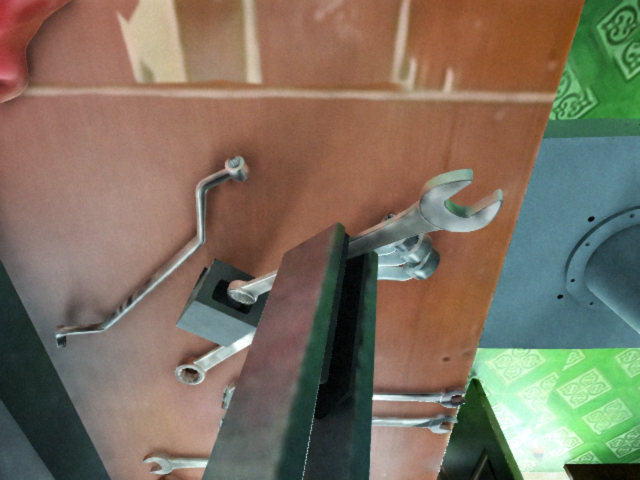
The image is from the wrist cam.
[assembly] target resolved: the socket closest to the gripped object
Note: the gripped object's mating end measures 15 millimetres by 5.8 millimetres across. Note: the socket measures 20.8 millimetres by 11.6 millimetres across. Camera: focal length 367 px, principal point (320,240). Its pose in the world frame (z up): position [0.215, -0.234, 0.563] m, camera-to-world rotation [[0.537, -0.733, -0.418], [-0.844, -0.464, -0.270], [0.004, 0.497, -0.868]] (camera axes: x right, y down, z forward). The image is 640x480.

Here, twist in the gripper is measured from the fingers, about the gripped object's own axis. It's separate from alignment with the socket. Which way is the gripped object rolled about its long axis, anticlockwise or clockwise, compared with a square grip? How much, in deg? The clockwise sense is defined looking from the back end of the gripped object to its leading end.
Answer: 1° anticlockwise
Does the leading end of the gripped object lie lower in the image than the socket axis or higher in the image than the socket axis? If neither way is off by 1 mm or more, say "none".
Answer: none
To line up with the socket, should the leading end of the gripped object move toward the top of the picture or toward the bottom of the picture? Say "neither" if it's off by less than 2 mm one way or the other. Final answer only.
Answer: neither
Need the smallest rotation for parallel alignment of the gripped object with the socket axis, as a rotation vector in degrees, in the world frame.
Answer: [-6, -2, 11]
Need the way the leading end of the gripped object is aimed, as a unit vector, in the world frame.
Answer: [-0.87, 0.23, -0.44]
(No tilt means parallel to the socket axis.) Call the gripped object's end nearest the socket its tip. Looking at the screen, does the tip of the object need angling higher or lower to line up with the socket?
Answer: Lower
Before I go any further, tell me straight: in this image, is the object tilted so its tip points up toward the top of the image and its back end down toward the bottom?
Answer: Yes
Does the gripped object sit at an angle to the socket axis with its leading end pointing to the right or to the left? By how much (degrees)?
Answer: 13° left
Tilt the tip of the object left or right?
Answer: Right
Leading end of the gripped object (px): (235,295)
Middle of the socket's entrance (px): (234,296)
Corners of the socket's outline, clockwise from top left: (219,278), (256,295), (248,315), (210,298)
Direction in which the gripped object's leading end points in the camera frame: [-0.66, 0.31, 0.68]
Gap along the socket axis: 1.5 mm
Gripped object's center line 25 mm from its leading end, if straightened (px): (251,280)
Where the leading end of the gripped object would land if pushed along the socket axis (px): (234,296)
